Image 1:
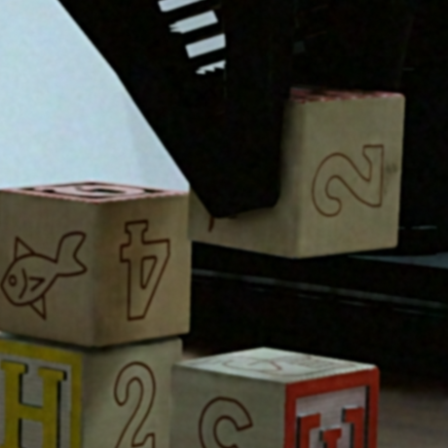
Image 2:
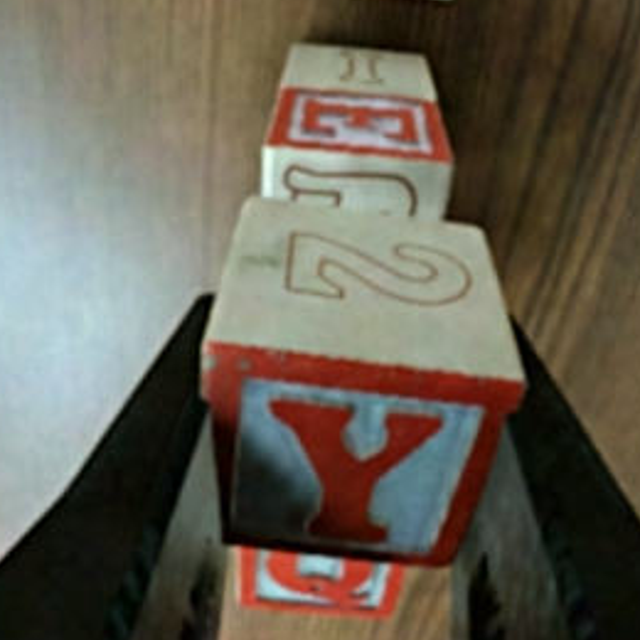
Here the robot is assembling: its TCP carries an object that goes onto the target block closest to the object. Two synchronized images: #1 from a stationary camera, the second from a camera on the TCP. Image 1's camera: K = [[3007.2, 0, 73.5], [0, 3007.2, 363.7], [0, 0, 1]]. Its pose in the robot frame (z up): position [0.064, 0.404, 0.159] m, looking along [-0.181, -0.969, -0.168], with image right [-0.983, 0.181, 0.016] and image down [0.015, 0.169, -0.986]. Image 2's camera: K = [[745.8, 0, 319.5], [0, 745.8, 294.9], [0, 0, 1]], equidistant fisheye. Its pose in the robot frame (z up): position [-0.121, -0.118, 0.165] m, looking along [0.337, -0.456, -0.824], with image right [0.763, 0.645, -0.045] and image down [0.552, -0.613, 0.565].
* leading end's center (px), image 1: (291, 243)
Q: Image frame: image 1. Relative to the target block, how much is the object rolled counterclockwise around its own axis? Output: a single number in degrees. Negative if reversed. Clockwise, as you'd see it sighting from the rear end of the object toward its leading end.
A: -3
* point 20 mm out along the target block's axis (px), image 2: (348, 309)
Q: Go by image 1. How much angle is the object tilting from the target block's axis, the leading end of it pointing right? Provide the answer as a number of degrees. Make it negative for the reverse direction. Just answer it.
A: -1
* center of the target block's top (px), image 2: (350, 238)
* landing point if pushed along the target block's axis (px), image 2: (350, 220)
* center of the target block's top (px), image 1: (275, 363)
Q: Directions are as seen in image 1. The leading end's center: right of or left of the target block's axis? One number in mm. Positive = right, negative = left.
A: 2.6
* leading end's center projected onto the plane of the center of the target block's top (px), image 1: (288, 365)
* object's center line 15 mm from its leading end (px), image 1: (295, 167)
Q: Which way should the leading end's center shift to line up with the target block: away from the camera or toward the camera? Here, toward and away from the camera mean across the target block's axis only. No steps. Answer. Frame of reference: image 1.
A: away
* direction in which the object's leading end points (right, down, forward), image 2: [0.04, -0.55, 0.84]
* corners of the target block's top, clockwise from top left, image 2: (263, 144), (454, 162), (425, 320), (257, 305)
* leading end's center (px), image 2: (348, 308)
